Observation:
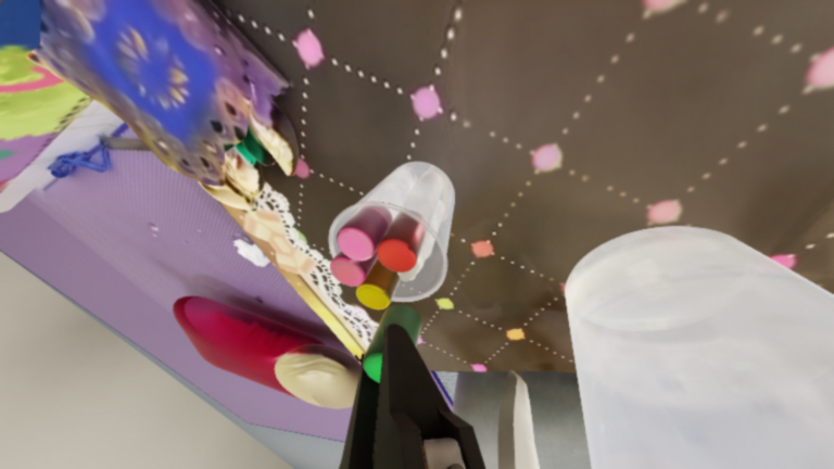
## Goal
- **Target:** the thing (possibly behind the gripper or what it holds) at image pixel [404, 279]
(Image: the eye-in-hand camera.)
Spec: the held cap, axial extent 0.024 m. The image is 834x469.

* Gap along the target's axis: 15.2 mm
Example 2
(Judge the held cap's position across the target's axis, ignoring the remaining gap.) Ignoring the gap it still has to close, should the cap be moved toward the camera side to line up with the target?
Yes
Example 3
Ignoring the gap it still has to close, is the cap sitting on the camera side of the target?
No
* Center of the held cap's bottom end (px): (402, 320)
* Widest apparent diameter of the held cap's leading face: 40 px
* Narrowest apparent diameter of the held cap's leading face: 30 px
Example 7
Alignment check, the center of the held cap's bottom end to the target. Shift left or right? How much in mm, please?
Left, 5.7 mm
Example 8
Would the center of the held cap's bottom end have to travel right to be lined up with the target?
No
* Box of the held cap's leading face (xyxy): [383, 304, 421, 336]
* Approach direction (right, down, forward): [0.24, -0.55, 0.80]
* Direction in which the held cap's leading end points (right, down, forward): [0.19, -0.37, 0.91]
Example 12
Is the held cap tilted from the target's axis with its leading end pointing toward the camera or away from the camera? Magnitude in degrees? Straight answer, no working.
Away, 12.3°
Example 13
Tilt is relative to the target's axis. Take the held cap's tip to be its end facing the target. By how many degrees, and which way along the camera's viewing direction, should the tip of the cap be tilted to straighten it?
12.3° toward the camera
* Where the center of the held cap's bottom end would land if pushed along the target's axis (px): (412, 293)
